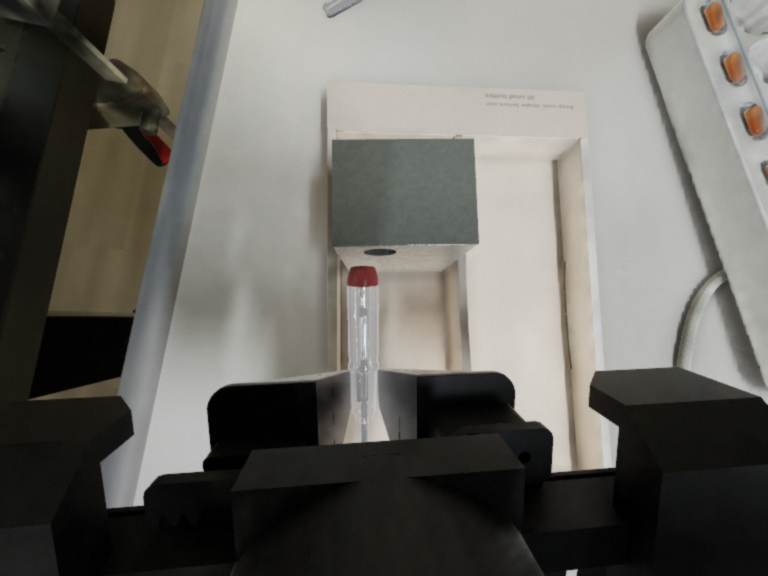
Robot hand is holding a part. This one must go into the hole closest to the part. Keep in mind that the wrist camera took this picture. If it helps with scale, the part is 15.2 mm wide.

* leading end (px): [362, 266]
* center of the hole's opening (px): [380, 252]
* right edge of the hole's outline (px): [396, 252]
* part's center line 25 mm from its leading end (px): [363, 318]
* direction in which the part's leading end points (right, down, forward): [0.00, -0.99, -0.14]
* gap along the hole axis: 8.0 mm
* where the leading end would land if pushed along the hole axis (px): [362, 250]
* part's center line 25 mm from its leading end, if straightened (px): [363, 319]
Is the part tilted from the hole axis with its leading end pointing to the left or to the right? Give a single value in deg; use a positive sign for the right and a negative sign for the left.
0
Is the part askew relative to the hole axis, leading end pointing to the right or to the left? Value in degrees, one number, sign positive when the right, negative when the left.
0
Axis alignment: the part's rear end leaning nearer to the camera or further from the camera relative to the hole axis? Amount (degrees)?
further, 13°
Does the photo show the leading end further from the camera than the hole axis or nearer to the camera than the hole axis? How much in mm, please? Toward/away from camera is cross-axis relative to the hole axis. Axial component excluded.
Hard to tell from this view: somewhere between 9.0 mm nearer and 1.0 mm further. A closer look or another angle would help.
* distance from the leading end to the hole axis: 10.2 mm
